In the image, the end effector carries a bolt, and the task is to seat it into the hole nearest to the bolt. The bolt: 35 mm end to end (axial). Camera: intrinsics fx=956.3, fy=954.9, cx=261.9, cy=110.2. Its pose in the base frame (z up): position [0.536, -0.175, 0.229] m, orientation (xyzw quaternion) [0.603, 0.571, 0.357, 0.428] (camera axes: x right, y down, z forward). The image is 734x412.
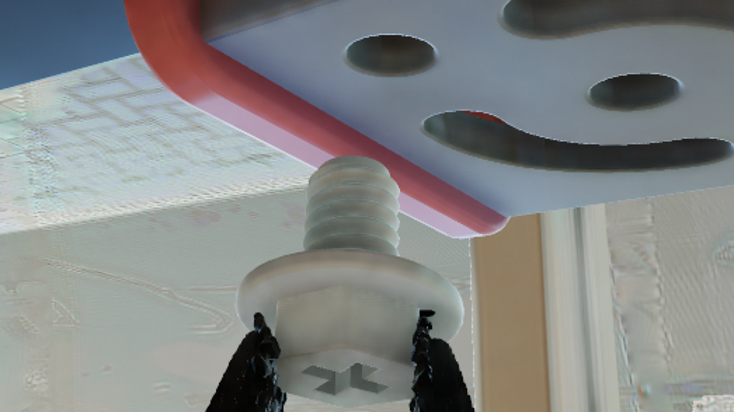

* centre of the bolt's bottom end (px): (351, 177)
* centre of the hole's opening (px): (390, 55)
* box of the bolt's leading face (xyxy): [310, 153, 392, 199]
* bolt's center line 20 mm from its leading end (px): (346, 285)
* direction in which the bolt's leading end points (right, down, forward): [0.09, -0.79, 0.60]
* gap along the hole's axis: 23.6 mm
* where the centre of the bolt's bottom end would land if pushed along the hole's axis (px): (354, 49)
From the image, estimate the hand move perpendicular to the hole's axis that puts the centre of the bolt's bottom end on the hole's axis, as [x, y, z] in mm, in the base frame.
[2.2, 6.4, 0.0]
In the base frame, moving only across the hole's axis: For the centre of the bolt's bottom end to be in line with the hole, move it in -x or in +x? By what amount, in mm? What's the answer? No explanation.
2.2 mm +x
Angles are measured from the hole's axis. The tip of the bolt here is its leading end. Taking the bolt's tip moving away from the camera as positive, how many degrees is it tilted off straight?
15°
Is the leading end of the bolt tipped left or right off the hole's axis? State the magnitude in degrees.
0°
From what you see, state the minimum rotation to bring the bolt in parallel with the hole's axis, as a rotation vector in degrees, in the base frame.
[-1, 15, 0]
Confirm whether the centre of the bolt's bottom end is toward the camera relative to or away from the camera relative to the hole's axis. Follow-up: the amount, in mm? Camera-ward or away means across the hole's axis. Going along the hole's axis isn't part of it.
2.3 mm toward
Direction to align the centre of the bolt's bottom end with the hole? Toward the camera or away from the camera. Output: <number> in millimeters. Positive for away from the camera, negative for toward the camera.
2.3
